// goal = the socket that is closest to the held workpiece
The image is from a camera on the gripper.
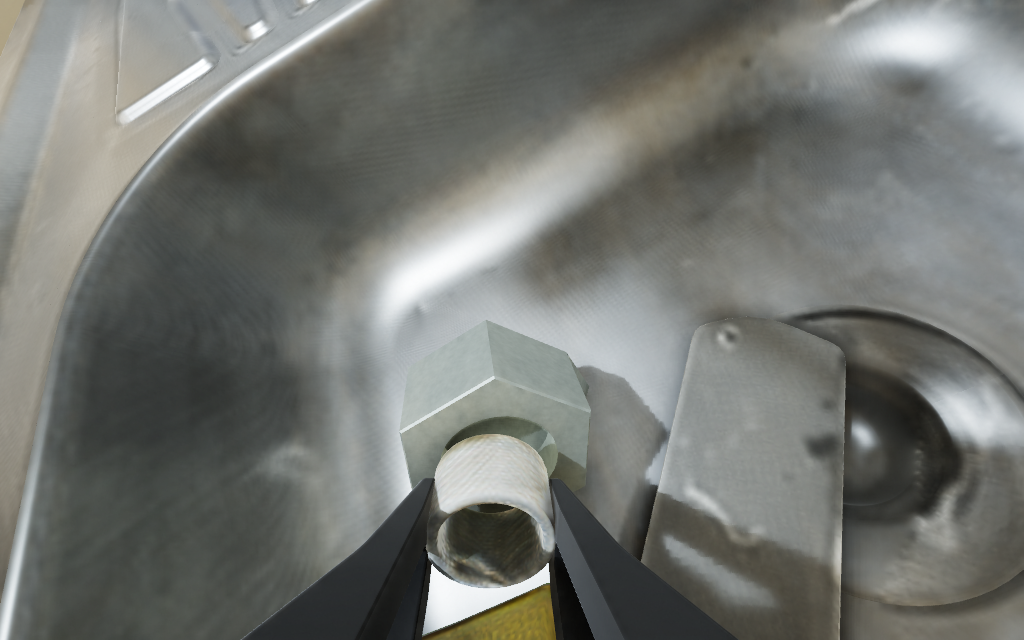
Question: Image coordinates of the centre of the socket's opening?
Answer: [499, 461]
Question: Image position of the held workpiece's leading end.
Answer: [491, 478]
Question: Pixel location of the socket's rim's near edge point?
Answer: [494, 416]
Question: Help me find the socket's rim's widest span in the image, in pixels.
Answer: 118
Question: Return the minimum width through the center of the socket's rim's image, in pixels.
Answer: 84
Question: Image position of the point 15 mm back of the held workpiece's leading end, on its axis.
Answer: [490, 525]
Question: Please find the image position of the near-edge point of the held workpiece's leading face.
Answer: [486, 432]
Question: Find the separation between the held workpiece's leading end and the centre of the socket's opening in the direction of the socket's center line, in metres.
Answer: 0.005
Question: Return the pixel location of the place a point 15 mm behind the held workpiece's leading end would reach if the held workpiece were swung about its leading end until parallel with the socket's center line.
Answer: [496, 529]
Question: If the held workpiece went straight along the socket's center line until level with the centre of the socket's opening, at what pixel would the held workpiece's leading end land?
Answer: [490, 463]
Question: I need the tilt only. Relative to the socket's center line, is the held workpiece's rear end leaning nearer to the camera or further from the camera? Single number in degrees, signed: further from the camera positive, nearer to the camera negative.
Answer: -6
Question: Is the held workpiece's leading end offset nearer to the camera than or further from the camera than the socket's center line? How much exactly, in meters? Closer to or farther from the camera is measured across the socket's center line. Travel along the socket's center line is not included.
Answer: 0.000 m
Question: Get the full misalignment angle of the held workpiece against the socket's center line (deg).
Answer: 8
